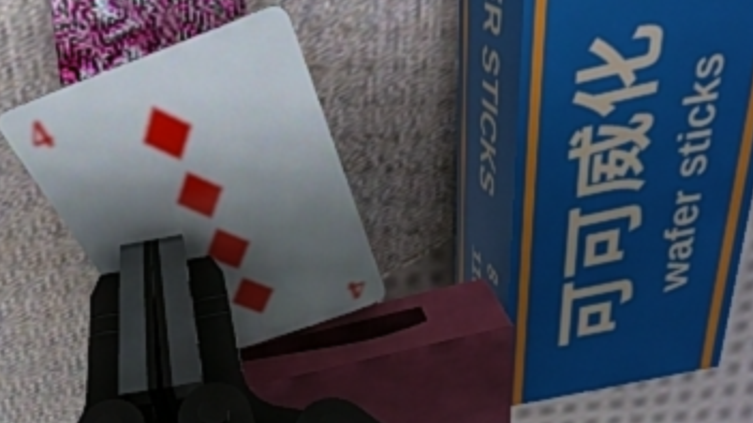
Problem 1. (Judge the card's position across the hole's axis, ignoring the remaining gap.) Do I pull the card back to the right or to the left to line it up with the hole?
right

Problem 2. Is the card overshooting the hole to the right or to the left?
left

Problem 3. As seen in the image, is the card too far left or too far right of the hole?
Too far left

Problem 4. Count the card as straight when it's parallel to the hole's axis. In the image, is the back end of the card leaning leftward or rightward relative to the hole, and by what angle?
Leftward, 7.5°

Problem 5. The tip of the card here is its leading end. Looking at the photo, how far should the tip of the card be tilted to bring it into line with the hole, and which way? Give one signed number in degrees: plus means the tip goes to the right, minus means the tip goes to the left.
-7.5°
